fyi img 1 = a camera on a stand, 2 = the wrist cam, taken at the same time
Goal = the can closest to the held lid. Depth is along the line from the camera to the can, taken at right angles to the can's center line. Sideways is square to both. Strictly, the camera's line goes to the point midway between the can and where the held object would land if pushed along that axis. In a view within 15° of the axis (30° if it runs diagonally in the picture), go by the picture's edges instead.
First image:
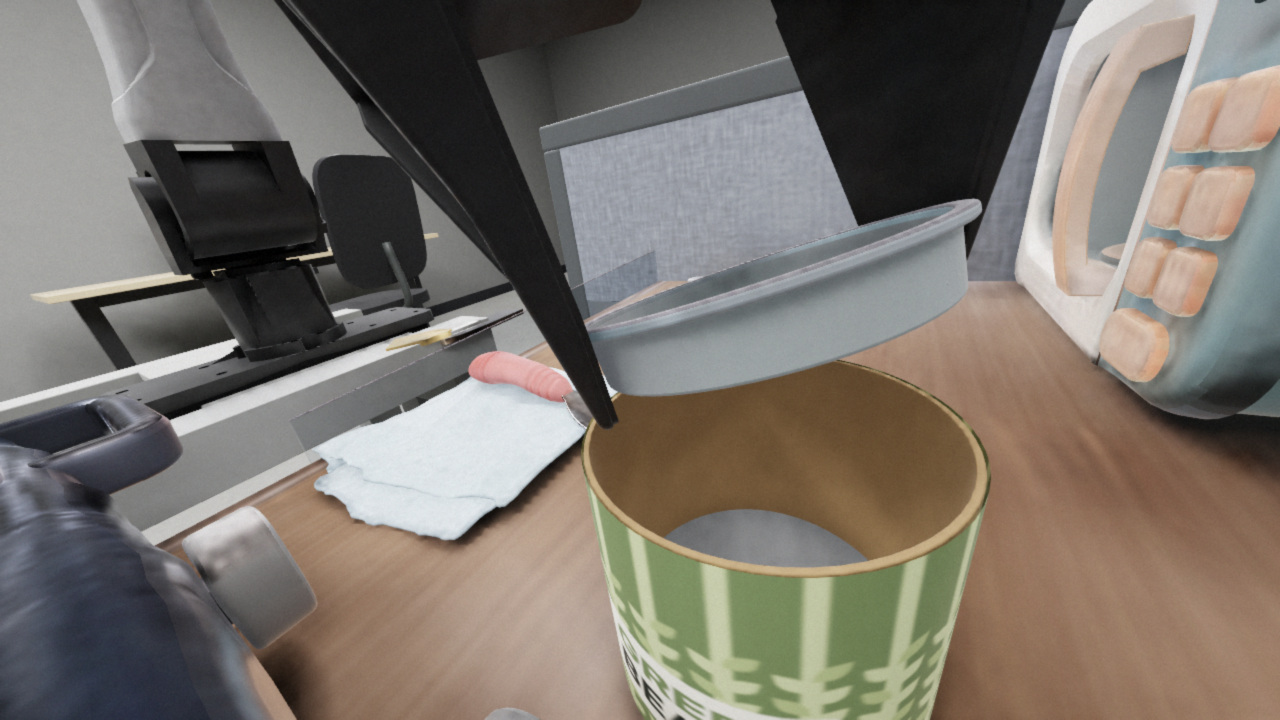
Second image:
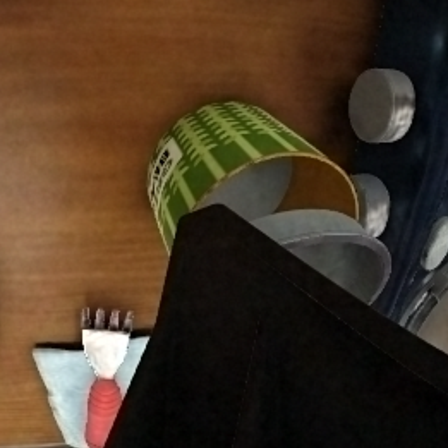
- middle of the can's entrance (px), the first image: (758, 420)
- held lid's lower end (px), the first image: (761, 329)
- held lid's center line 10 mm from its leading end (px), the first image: (746, 275)
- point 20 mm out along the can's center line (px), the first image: (756, 312)
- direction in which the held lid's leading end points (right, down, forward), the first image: [0.33, 0.93, 0.18]
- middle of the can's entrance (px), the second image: (274, 245)
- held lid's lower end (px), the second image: (270, 281)
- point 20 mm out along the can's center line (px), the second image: (305, 285)
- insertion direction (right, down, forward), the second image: [-0.38, -0.36, 0.85]
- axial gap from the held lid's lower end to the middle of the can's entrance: 14.4 mm
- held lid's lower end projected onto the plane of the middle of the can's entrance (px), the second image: (250, 252)
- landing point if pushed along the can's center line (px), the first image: (762, 399)

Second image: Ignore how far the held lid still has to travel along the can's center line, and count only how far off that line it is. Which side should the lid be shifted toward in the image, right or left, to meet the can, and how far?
Right, 7.3 mm

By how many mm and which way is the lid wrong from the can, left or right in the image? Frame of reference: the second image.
7.3 mm left

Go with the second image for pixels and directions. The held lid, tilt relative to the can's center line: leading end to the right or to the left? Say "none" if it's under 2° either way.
right

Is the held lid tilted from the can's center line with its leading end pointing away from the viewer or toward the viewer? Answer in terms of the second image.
toward

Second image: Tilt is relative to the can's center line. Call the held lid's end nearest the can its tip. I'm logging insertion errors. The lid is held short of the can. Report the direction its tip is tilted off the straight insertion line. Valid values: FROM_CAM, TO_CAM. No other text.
TO_CAM

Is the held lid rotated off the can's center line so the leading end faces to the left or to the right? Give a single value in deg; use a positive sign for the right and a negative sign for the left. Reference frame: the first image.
14.2
